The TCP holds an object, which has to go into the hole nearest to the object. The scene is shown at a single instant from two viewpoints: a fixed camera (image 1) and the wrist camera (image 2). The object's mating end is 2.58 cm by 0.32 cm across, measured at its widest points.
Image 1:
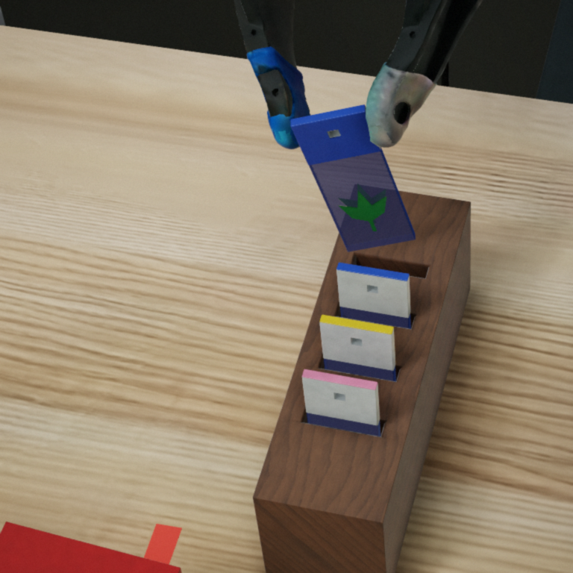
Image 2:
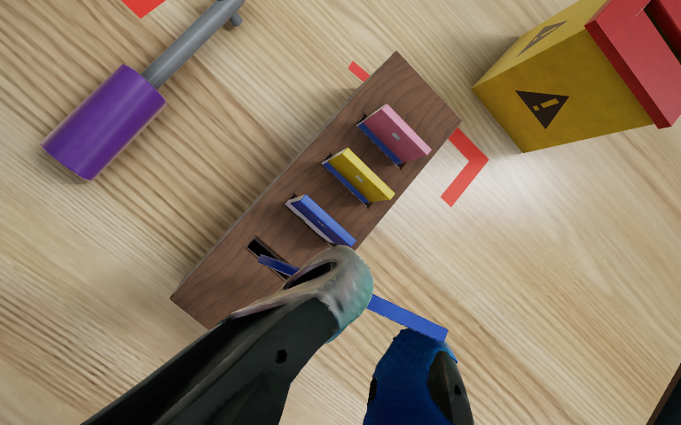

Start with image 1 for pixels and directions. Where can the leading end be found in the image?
[381, 242]
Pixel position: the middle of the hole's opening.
[390, 265]
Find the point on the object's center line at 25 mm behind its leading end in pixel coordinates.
[364, 203]
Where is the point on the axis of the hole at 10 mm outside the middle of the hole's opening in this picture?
[389, 248]
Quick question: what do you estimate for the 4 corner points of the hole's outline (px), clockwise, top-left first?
[355, 252], [430, 264], [426, 278], [351, 265]
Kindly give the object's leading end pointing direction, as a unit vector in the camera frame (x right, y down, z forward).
[0.28, 0.55, 0.79]
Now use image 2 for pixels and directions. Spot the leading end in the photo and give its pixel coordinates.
[287, 270]
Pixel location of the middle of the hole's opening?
[276, 263]
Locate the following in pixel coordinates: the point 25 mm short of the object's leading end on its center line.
[314, 281]
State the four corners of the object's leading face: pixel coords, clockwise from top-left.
[260, 253], [316, 279], [312, 286], [256, 261]
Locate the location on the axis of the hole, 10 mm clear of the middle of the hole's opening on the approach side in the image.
[279, 266]
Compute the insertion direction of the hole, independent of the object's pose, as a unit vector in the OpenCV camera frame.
[-0.28, 0.02, 0.96]
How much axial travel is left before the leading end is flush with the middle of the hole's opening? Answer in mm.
13.4 mm
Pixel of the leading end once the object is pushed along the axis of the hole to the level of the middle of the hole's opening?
[282, 267]
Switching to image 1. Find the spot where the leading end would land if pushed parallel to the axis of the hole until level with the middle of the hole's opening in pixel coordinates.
[382, 265]
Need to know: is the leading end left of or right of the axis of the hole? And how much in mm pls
2.9 mm left
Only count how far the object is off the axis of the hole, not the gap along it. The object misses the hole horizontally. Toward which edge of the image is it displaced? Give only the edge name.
left
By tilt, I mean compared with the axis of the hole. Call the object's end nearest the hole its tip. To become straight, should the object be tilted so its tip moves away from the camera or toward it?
It should be tilted so its tip moves toward the camera.
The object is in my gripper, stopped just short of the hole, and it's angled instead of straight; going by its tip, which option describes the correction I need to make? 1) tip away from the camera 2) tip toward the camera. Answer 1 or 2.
2
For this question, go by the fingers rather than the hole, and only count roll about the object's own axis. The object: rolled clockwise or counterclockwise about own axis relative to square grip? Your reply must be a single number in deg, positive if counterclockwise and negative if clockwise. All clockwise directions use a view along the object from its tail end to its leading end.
15
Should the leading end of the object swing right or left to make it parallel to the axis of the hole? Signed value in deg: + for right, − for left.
-12
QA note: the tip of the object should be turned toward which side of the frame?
Left
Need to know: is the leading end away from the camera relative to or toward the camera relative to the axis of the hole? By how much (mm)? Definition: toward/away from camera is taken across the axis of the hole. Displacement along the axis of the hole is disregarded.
0.1 mm away
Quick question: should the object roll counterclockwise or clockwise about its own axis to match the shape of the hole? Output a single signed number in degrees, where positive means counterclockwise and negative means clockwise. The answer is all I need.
-16
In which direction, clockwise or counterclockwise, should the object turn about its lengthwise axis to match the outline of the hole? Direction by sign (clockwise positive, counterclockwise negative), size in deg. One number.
16
